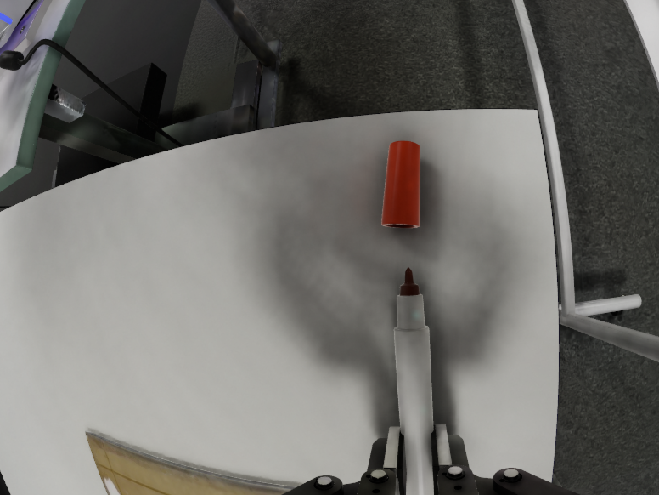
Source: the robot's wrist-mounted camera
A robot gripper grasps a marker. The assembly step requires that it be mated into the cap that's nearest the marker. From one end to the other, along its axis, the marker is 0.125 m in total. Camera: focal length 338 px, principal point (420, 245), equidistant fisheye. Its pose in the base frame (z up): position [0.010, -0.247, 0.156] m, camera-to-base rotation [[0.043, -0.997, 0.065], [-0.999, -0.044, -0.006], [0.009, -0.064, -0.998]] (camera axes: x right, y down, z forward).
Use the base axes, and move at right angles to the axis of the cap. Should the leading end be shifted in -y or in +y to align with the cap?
+y

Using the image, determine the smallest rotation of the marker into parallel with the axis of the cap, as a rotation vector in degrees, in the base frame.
[0, 0, -5]

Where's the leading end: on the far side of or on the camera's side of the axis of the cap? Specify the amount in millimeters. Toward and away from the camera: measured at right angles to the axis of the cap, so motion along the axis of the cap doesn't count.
Can't tell exactly from this view: somewhere between 7.0 mm to the camera's side and 9.0 mm to the far side. A closer look or another angle would help.

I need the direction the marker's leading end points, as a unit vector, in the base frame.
[1.00, 0.09, 0.00]

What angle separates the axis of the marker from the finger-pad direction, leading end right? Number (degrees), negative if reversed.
0

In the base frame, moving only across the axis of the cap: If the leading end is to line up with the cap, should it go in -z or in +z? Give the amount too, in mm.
Hard to tell from this view: somewhere between 8.0 mm -z and 6.0 mm +z. I'd look again from closer, or from another side.

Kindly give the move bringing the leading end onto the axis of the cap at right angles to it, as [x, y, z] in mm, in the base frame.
[0.0, 4.2, -0.3]

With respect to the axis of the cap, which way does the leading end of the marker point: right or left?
left

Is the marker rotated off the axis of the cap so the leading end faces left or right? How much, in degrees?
left, 5°

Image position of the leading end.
(408, 266)

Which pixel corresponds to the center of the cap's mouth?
(400, 226)

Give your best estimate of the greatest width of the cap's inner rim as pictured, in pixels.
28 px

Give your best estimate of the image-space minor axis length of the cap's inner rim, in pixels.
3 px

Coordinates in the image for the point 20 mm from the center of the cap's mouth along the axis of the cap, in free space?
(398, 273)

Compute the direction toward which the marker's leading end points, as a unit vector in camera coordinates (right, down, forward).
[-0.05, -1.00, 0.06]

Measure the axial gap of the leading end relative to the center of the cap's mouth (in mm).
17.0 mm

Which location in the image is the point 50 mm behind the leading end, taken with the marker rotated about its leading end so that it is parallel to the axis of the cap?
(403, 380)

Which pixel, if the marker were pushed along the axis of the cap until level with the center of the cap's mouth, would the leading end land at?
(410, 226)

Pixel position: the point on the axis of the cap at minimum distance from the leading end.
(398, 266)
